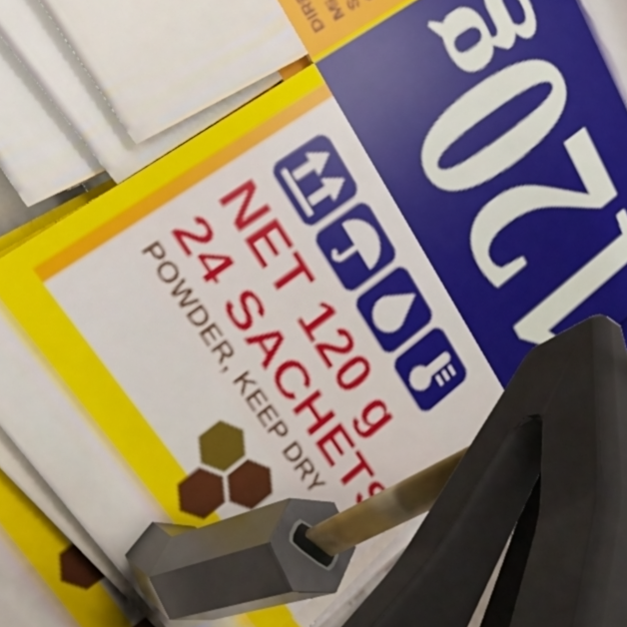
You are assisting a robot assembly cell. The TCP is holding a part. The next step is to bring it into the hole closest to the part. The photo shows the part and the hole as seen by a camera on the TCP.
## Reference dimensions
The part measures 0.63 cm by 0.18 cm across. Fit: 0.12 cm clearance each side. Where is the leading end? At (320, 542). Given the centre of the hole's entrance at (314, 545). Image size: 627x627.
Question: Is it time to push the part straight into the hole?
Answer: Not yet. Swing the part's back end 6° toward the bottom of the picture and 4° further from the camera, pivoting on its leading end. Twist it 5° anticlockwise, as seen from its back end. Then slide it straight in.
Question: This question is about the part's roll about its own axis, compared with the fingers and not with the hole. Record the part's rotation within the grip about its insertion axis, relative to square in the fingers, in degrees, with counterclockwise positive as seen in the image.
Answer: -14°
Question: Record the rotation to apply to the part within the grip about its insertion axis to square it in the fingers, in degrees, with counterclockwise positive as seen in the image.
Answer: +14°
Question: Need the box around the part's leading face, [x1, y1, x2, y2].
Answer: [303, 527, 337, 558]
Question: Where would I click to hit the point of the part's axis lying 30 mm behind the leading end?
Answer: (427, 490)
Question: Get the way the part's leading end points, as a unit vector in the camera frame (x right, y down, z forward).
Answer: [-0.63, 0.39, 0.67]
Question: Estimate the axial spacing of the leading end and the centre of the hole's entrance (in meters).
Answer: 0.001 m
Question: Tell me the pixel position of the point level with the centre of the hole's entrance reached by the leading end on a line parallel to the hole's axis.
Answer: (316, 543)
